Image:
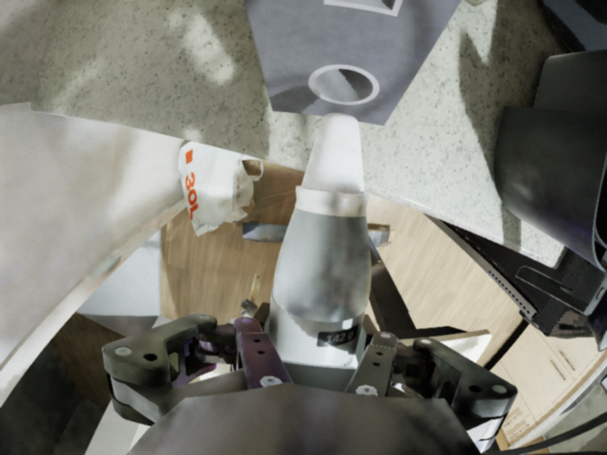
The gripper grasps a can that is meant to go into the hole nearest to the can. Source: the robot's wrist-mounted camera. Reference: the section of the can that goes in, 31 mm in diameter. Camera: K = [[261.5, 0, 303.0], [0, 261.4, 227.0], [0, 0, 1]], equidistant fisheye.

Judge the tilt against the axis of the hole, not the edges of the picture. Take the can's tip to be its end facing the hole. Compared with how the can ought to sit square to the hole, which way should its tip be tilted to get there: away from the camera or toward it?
Away from the camera
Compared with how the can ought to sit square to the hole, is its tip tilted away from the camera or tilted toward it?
Toward it
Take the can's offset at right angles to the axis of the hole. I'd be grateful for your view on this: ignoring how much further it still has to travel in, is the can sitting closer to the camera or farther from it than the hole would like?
closer
